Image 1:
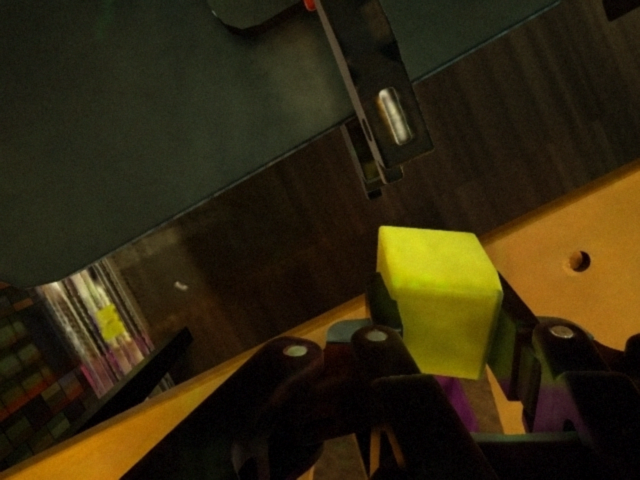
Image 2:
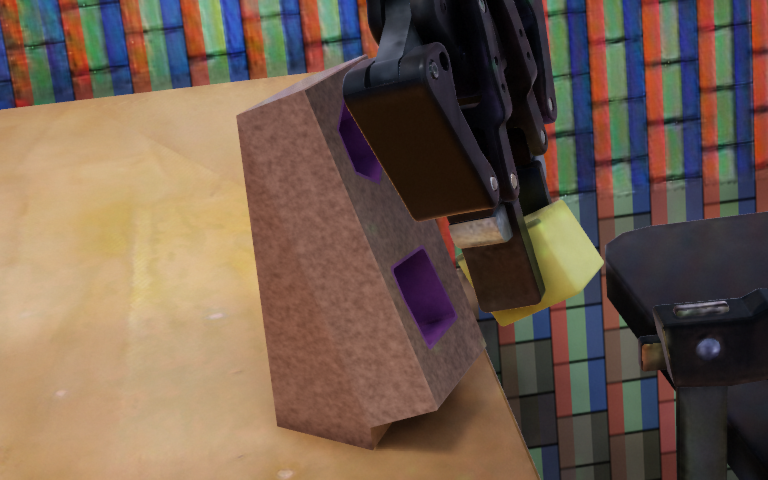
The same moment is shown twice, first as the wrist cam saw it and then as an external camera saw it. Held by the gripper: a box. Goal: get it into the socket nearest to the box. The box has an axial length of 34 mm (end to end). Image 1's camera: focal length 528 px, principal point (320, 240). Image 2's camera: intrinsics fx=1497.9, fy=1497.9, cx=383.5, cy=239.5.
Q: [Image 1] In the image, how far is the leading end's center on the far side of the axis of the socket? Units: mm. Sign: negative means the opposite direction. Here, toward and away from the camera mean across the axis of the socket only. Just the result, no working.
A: +1.8

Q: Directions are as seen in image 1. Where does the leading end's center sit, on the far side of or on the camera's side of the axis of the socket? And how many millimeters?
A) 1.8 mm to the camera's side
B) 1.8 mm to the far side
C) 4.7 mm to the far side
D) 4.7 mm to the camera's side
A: B
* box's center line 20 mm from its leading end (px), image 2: (537, 257)
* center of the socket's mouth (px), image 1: (419, 405)
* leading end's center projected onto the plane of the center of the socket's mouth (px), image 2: (426, 298)
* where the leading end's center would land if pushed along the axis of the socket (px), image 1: (419, 401)

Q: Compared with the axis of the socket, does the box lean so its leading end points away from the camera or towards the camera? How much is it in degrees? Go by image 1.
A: 8° away

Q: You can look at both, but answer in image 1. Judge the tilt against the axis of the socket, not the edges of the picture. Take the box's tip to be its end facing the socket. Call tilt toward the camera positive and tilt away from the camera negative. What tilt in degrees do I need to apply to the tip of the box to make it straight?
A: +8°
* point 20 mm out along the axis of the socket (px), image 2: (474, 278)
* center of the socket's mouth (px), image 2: (425, 293)
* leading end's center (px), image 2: (489, 279)
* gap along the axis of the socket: 25.3 mm
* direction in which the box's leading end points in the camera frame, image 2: [-0.79, 0.39, 0.48]
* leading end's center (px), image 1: (424, 342)
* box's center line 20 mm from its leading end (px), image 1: (431, 294)

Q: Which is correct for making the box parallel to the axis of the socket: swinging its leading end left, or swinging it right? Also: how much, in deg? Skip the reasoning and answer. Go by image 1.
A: 3° right

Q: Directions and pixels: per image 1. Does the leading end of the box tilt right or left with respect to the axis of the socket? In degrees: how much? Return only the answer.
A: 3° left
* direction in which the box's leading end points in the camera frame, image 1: [0.01, 0.82, 0.58]
